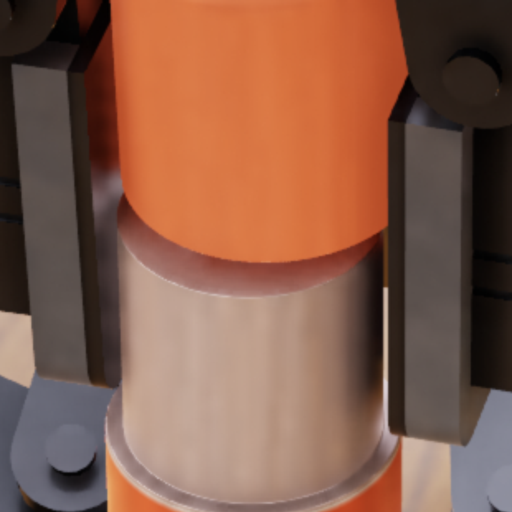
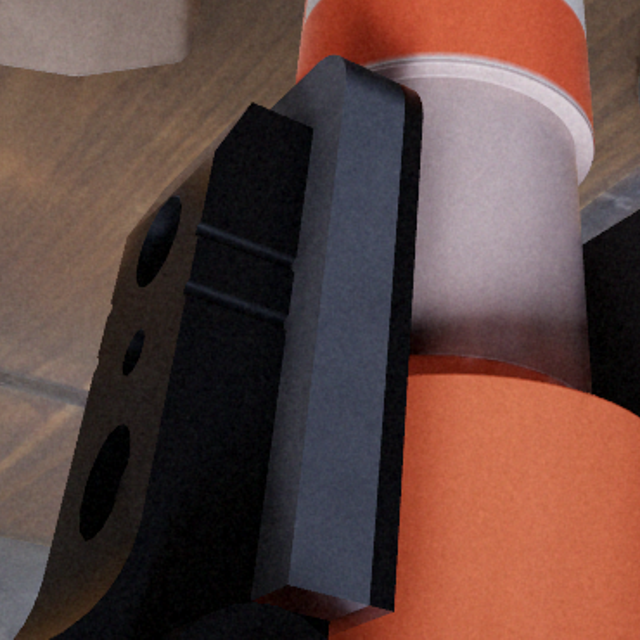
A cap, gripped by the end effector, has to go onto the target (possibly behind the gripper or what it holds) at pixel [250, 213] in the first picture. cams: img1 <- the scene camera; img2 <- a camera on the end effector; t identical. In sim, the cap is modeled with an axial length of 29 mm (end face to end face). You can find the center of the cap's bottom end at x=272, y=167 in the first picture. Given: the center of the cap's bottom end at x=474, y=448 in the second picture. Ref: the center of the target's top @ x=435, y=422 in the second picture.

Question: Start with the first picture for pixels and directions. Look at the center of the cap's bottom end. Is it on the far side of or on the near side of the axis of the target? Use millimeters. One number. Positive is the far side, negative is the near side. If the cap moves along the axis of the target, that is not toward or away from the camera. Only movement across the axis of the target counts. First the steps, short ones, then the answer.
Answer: The first picture: leading end at x=272, y=167, target at x=250, y=213
The second picture: leading end at x=474, y=448, target at x=435, y=422
Let g be the gap along the axis, d the offset away from the first picture's camera, and s the offset to the right in the first picture
s ≈ 2.0 mm
In the first picture it looks 4.1 mm out along the axis: 0.79 g + 0.61 d = 4.1
In the second picture it looks 1.7 mm out along the axis: 0.93 g - 0.35 d + 0.12 s = 1.7
Solving: g = 2.8 mm, d = 3.2 mm
=> 3.2
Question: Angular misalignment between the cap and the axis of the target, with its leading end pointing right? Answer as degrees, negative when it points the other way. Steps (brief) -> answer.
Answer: Leading end at x=272, y=167
10 mm back along its center line: x=267, y=78
If it were straight, that would be at x=271, y=76
The difference has a component of 3.2 px left
At about 11.35 px/mm, that's 3.2 / 11.35 = 0.3 mm
Its tail end leans asin(0.3 / 10) = 2° that way, so its leading end points right
=> 2
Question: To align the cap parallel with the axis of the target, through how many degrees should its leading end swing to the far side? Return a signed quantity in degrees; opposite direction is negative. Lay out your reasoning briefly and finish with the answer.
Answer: Leading end at x=272, y=167
10 mm back along its center line: x=267, y=78
If it were straight, that would be at x=271, y=76
The difference has a component of 1.6 px to the near side
At about 6.74 px/mm, that's 1.6 / 6.74 = 0.2 mm
Its tail end leans asin(0.2 / 10) = 1° that way, so its leading end points to the far side
=> -1
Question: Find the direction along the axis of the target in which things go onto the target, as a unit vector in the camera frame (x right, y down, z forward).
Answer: [-0.01, 0.76, 0.65]
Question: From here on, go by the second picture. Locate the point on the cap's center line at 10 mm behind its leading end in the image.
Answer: x=469, y=599
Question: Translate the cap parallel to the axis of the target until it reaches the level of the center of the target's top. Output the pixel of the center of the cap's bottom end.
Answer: x=474, y=411
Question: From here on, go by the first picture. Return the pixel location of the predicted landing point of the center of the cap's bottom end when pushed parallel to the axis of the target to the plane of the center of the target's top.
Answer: x=272, y=191
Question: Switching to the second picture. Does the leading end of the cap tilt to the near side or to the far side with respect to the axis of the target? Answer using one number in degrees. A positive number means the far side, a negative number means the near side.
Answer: -1
